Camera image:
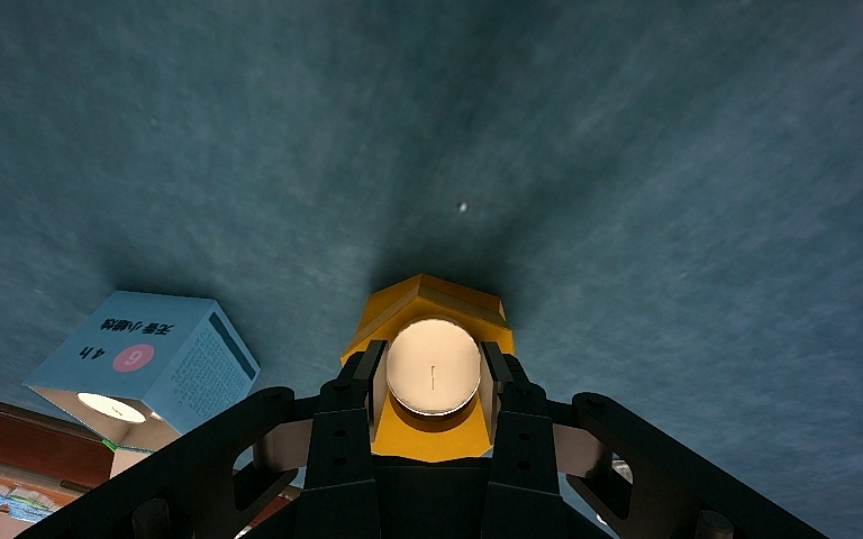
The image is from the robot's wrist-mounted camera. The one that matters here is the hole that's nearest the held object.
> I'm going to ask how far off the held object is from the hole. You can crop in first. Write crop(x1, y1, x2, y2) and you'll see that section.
crop(270, 219, 590, 539)
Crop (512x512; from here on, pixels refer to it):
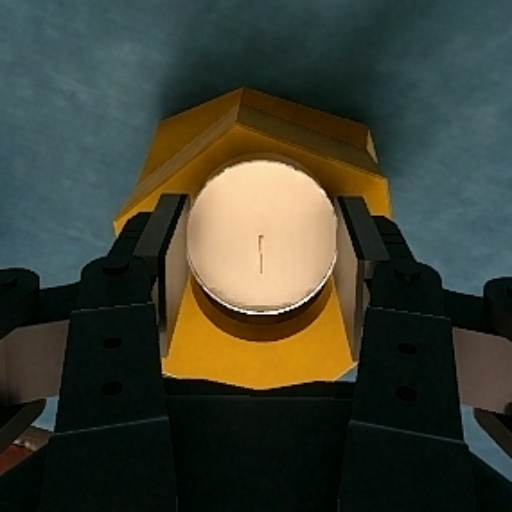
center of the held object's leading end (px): (261, 222)
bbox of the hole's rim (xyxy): [189, 205, 334, 342]
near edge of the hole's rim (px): (262, 205)
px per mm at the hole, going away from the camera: 3.4
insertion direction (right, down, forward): [0.01, -0.14, 0.99]
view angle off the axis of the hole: 26°
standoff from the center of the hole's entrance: 4.6 mm
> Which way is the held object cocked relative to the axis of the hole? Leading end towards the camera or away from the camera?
away
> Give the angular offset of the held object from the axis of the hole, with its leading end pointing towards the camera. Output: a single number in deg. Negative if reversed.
-7
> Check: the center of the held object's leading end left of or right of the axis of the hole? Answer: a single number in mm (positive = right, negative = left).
-0.1
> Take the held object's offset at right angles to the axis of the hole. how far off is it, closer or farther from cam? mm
closer, 17.3 mm
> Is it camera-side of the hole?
Yes.
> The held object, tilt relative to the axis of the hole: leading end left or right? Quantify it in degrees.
0°
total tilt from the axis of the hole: 7°
